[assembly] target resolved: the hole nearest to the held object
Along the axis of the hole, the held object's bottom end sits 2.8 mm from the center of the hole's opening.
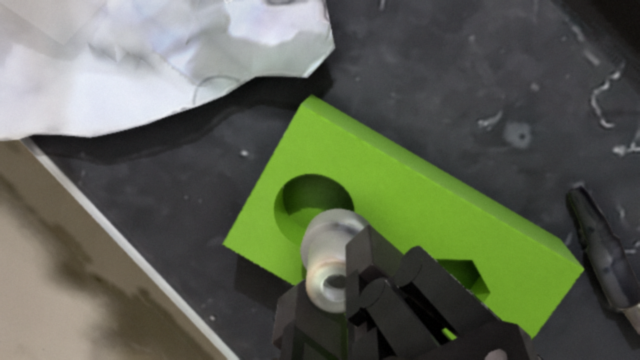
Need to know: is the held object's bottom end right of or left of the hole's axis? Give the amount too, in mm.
9.7 mm right
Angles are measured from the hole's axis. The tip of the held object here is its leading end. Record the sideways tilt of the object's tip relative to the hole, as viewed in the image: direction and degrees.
Right, 2°
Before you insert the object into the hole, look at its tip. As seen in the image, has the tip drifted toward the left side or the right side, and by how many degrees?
The right side, 2 degrees
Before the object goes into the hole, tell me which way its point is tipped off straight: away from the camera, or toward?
Toward
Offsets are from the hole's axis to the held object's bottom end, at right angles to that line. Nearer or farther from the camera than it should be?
farther
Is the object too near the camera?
No
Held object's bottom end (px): (341, 241)
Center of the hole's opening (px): (313, 212)
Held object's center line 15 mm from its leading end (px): (333, 266)
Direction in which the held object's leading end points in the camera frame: [0.17, -0.35, 0.92]
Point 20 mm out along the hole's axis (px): (305, 234)
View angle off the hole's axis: 17°
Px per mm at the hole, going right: 3.5
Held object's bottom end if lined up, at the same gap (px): (312, 215)
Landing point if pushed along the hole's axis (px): (341, 237)
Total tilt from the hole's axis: 9°
